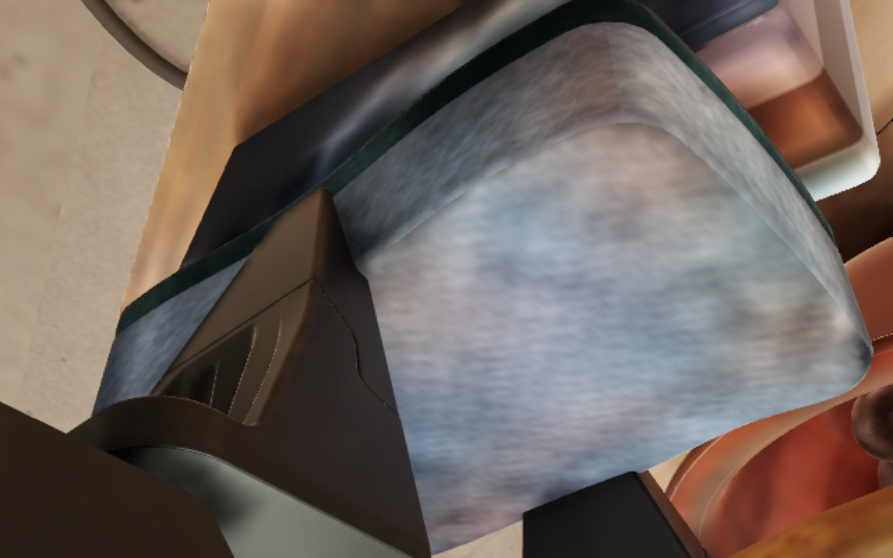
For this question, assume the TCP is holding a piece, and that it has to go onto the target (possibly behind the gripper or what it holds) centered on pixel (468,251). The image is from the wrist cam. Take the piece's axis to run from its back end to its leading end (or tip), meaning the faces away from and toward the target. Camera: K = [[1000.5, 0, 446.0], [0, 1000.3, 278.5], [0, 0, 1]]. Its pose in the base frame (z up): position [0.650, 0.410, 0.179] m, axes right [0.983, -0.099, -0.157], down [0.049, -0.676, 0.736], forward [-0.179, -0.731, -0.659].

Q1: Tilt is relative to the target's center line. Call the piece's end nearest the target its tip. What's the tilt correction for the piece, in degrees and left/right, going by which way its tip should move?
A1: 9° right

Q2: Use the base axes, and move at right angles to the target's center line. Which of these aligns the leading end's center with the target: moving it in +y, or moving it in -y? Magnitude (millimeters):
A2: -y, 8.9 mm

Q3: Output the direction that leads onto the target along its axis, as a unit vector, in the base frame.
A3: [0.00, 0.00, -1.00]

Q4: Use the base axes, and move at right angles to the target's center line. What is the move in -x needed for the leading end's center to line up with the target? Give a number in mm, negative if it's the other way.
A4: 1.1

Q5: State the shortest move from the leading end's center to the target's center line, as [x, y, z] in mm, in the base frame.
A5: [-1.1, -8.9, 0.0]

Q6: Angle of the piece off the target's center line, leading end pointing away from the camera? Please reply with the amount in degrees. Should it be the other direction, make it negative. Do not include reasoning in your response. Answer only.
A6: 1

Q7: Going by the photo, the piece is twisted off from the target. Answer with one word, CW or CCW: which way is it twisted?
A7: CCW

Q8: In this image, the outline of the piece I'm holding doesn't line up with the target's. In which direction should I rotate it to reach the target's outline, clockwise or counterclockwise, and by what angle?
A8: Clockwise, 2°.

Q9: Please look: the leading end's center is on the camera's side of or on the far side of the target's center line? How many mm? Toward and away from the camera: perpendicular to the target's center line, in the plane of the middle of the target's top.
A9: camera's side, 8.9 mm

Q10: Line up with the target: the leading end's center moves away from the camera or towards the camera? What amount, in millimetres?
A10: away, 8.9 mm

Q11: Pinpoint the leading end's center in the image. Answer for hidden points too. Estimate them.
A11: x=457, y=280

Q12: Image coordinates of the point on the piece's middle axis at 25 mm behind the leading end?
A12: x=457, y=404

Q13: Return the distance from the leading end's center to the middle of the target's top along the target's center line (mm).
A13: 15.5 mm

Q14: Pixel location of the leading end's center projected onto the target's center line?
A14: x=455, y=314

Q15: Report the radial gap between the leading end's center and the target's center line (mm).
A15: 8.9 mm
